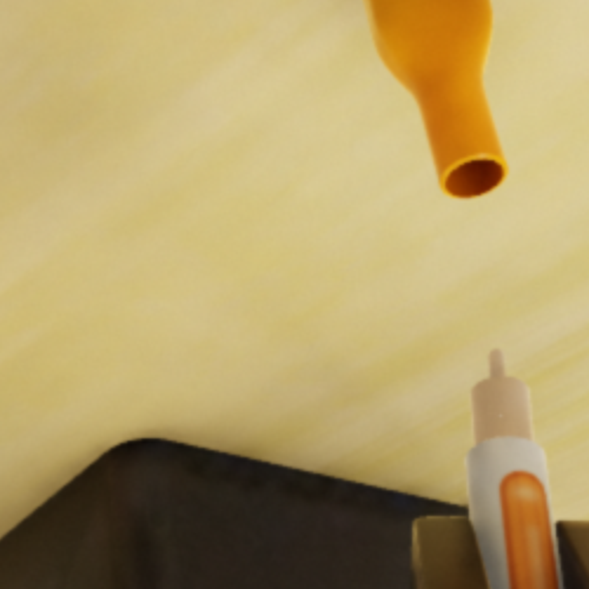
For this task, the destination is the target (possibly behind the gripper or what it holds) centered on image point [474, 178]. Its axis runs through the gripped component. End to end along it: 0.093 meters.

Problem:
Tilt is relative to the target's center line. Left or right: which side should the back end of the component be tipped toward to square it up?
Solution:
Right
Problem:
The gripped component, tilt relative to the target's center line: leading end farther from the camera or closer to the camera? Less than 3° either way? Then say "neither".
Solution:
farther
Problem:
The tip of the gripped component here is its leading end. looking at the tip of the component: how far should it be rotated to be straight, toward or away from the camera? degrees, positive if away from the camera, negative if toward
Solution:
-9°
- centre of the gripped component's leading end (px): (495, 350)
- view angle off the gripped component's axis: 52°
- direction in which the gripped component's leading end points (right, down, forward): [0.04, -0.82, 0.57]
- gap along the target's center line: 29.0 mm
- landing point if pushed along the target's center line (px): (451, 185)
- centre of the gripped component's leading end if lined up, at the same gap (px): (519, 343)
